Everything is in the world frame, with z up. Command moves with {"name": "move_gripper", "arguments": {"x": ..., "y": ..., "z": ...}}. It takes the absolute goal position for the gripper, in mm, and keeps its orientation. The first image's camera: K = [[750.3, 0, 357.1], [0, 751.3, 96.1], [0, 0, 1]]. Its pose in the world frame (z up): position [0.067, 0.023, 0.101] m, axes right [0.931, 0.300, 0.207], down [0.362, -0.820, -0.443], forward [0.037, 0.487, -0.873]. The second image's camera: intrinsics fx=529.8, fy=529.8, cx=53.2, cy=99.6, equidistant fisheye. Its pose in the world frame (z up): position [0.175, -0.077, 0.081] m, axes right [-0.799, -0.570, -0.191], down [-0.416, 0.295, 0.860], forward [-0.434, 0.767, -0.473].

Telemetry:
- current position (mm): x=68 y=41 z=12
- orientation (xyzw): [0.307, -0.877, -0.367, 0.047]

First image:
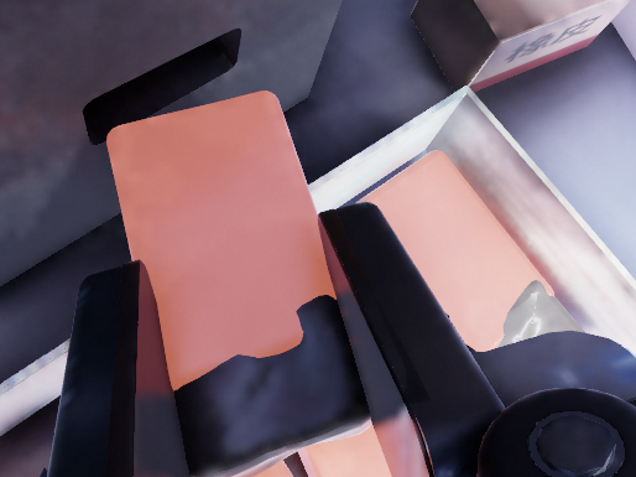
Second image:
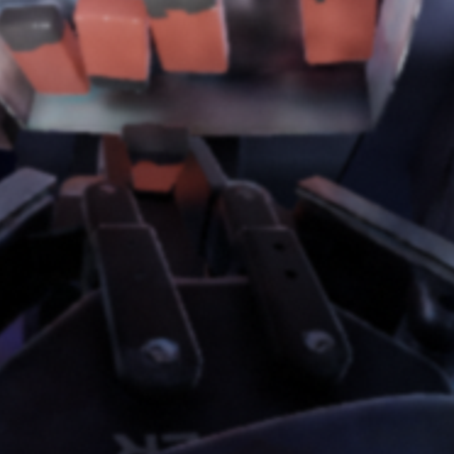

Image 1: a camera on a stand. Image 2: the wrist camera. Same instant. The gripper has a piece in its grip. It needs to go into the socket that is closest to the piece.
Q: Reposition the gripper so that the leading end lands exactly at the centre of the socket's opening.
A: {"name": "move_gripper", "arguments": {"x": 62, "y": 44, "z": 13}}
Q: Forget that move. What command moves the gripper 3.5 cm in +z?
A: {"name": "move_gripper", "arguments": {"x": 68, "y": 41, "z": 47}}
